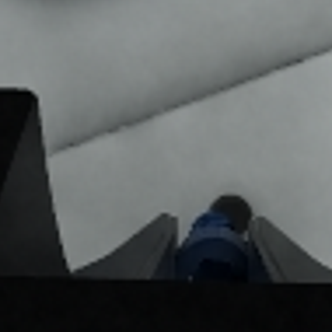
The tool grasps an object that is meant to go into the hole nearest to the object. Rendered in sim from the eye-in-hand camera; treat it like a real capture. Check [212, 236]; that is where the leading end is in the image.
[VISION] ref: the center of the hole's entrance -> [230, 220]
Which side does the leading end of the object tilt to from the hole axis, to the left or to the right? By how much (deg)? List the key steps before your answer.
Leading end at [212, 236]
20 mm back along its center line: [210, 267]
If it were straight, that would be at [202, 257]
The difference has a component of 8.0 px to the right
At about 6.38 px/mm, that's 8.0 / 6.38 = 1.3 mm
Its back end leans asin(1.3 / 20) = 4° that way, so its leading end points to the left
=> Left, 4°

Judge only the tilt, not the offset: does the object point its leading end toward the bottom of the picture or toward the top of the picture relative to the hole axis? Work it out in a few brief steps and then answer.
Leading end at [212, 236]
20 mm back along its center line: [210, 267]
If it were straight, that would be at [202, 257]
The difference has a component of 10.1 px toward the bottom of the picture
At about 7.3 px/mm, that's 10.1 / 7.3 = 1.4 mm
Its back end leans asin(1.4 / 20) = 4° that way, so its leading end points toward the top of the picture
=> Up
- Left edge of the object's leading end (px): [188, 236]
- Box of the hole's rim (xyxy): [207, 194, 253, 246]
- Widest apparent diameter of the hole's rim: 52 px
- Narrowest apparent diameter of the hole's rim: 46 px
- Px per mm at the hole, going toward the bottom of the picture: 5.8

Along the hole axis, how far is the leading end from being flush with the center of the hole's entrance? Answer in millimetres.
Can't tell exactly from nearly end-on: probably 0 to 21 mm. A look from the side would help.
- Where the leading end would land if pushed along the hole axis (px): [219, 221]
